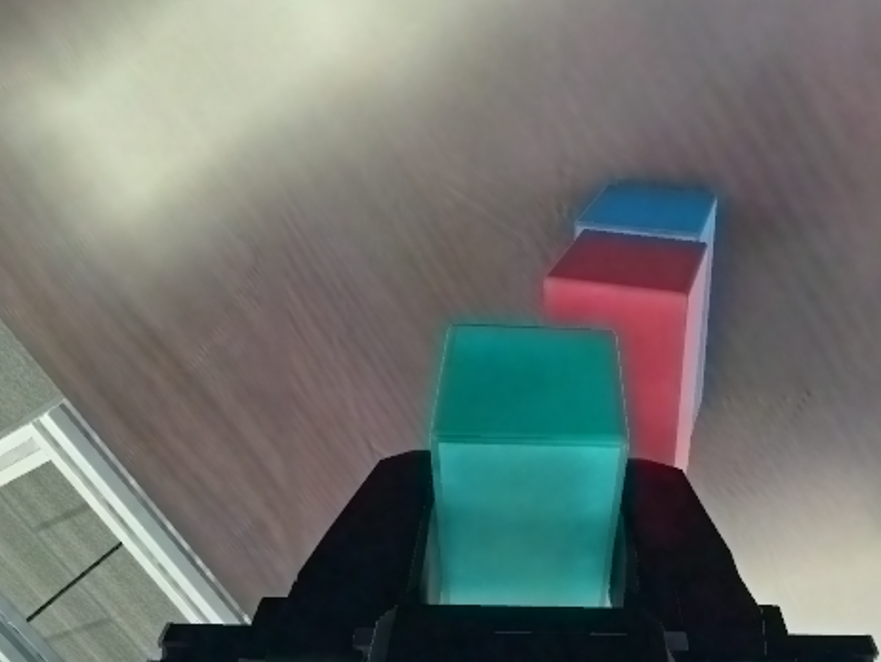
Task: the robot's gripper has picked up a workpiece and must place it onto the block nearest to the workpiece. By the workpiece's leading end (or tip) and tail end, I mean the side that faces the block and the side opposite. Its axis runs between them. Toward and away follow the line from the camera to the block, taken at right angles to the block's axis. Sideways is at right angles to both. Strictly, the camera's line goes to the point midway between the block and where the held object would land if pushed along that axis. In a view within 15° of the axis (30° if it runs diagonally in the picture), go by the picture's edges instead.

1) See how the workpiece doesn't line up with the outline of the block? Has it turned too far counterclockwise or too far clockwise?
clockwise
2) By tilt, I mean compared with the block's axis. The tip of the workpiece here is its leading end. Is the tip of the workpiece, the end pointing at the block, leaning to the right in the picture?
No
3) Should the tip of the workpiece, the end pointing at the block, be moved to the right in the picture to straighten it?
Yes
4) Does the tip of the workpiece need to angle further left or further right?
Further right
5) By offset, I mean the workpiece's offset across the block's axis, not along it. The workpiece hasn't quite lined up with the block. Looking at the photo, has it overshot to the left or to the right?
It has overshot to the left.
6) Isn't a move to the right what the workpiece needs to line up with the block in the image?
Yes
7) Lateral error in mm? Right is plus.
-12 mm
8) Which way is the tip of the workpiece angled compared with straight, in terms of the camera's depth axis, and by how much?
Toward the camera, 3.3°
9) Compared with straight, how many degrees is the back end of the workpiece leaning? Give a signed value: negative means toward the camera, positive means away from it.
+3.3°
